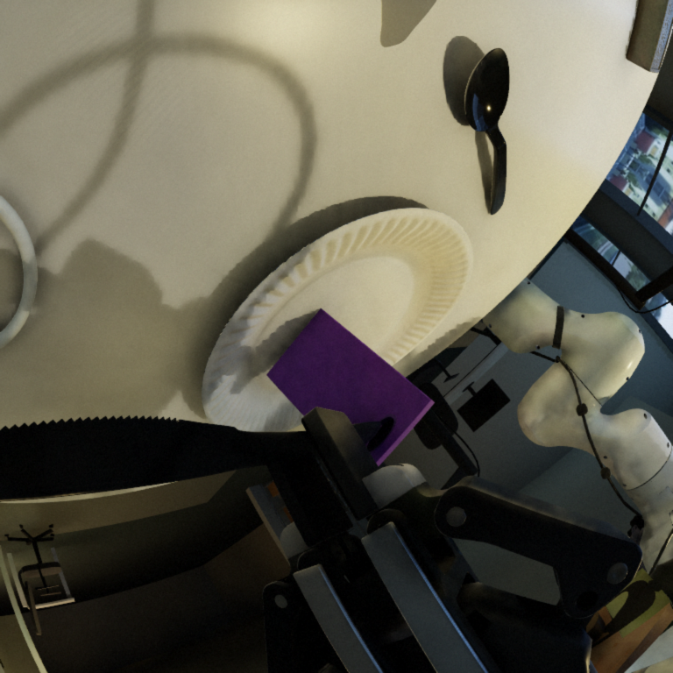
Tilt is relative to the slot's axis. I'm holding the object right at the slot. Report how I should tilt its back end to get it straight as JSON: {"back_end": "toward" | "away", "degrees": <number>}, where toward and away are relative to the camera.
{"back_end": "toward", "degrees": 2}

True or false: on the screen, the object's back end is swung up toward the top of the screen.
False

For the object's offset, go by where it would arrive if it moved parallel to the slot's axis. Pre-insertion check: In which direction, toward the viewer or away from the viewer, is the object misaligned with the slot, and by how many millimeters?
Away from the viewer, 2 mm

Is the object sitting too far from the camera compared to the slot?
Yes
